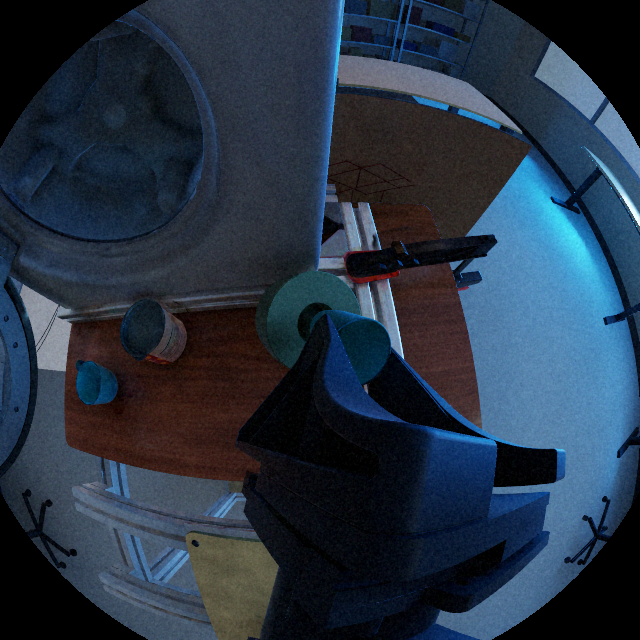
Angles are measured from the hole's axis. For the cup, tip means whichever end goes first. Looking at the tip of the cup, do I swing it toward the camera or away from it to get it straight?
Toward

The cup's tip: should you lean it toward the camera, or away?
toward

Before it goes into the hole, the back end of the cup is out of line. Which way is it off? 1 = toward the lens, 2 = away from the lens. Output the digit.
1

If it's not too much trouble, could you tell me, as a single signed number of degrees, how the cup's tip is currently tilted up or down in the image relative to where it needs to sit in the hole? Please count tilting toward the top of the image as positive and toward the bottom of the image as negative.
+10.2°

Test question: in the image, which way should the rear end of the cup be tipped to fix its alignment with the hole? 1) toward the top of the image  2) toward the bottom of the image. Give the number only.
1
